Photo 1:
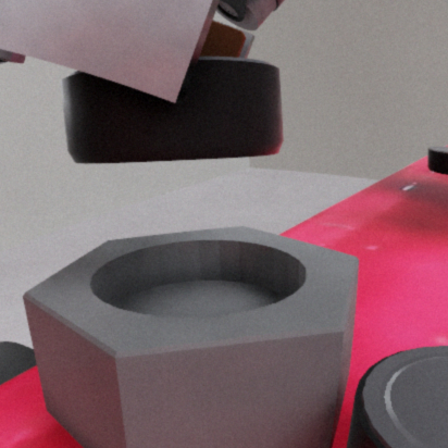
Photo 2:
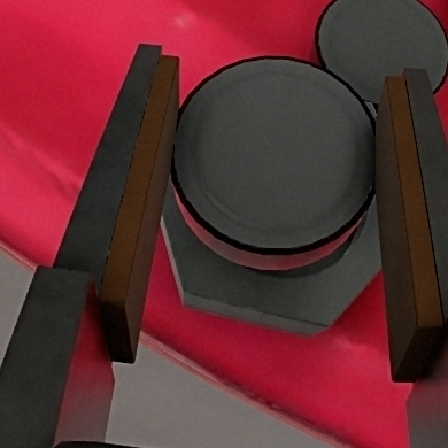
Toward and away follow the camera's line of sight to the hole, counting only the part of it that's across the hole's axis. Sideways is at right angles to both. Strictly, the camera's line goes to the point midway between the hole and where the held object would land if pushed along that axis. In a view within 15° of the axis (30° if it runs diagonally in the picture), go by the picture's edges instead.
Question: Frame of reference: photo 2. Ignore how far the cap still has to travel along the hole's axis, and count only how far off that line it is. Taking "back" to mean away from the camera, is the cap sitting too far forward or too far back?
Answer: too far forward
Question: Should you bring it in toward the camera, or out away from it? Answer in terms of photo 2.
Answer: Out away from it
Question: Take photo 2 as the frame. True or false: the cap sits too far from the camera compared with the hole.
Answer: False
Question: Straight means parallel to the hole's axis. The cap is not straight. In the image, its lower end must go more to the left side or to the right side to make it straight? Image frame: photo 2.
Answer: left
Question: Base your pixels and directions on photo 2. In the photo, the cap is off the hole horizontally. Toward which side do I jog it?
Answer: The right side
